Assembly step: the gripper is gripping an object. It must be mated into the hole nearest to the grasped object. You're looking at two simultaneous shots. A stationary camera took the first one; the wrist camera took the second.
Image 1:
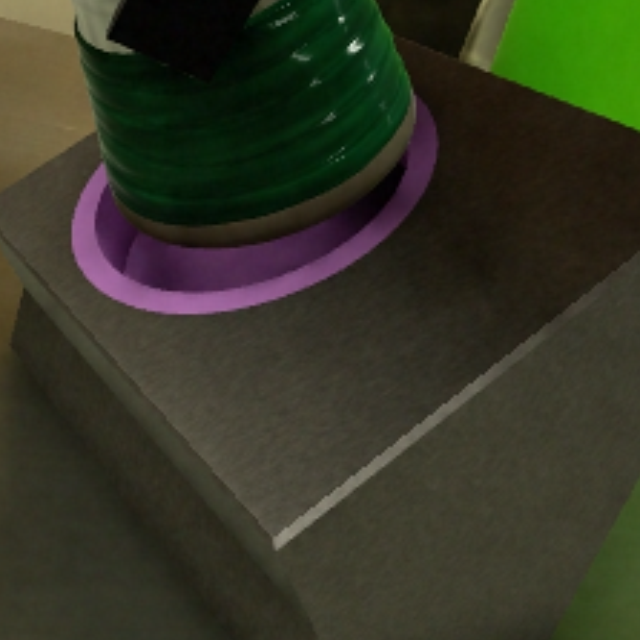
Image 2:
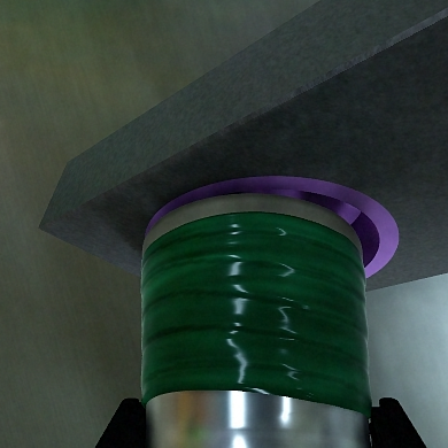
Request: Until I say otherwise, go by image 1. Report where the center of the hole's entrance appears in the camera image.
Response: [245, 175]
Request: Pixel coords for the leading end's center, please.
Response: [259, 143]
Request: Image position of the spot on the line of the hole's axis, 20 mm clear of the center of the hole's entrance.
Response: [211, 83]
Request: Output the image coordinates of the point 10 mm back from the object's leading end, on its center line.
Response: [244, 97]
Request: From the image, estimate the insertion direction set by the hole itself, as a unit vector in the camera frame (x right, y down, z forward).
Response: [0.32, 0.67, 0.67]
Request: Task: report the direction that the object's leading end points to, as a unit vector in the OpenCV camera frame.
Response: [0.30, 0.68, 0.67]
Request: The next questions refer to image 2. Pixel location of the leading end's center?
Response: [250, 255]
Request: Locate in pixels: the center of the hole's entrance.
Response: [268, 252]
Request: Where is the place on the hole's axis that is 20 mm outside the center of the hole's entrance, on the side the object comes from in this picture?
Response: [272, 330]
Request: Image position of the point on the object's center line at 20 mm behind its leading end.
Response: [252, 338]
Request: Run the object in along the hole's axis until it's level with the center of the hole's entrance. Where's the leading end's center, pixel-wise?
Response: [250, 246]
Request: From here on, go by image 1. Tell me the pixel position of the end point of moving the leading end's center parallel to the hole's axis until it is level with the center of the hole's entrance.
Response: [263, 154]
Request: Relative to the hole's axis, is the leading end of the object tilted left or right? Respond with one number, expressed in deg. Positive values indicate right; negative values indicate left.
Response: -1
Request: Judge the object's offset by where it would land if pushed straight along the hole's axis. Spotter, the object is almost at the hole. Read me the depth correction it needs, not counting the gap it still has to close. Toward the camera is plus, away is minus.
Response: +4.3 mm
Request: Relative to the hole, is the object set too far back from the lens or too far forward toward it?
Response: Too far back from the lens, 4.3 mm.
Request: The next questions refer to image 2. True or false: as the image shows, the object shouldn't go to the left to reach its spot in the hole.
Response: True
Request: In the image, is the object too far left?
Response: Yes
